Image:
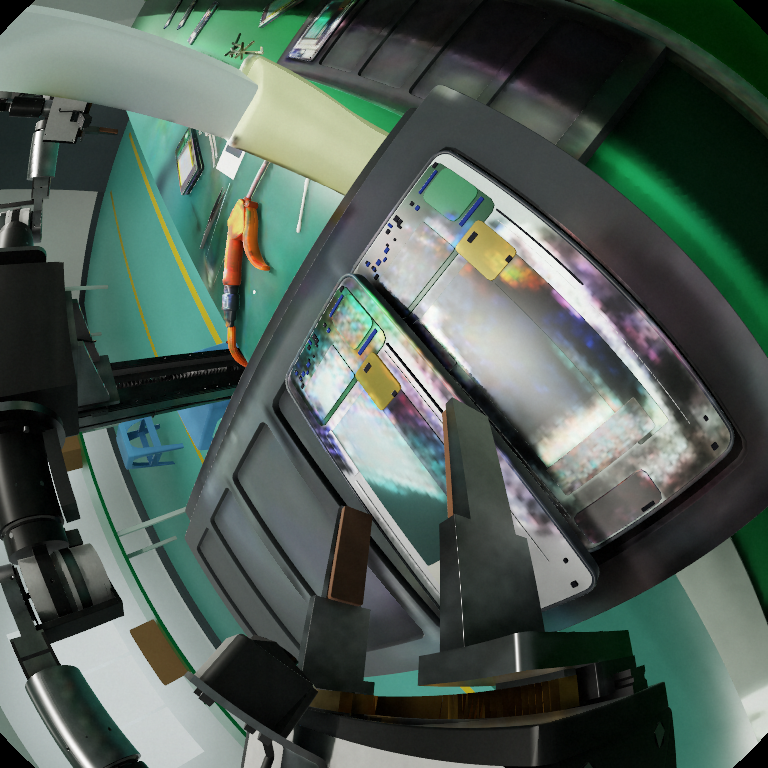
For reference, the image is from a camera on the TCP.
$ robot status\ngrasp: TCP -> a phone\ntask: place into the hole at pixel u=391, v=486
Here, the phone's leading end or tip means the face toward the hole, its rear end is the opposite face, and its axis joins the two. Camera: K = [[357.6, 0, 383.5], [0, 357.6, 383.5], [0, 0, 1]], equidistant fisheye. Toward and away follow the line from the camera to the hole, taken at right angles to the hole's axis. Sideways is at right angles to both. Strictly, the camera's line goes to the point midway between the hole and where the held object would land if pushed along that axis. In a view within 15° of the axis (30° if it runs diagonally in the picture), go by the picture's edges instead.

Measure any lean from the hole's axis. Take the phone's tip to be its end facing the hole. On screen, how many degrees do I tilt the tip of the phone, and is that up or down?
3°, up
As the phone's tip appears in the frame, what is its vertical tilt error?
Tip tilted down
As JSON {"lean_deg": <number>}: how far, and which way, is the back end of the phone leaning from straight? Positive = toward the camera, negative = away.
{"lean_deg": -4}
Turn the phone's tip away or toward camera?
away
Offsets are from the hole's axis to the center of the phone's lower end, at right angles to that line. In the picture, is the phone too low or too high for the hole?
It's too high in the picture.
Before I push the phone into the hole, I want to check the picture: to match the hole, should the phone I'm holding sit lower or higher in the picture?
lower
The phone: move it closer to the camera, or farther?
Farther
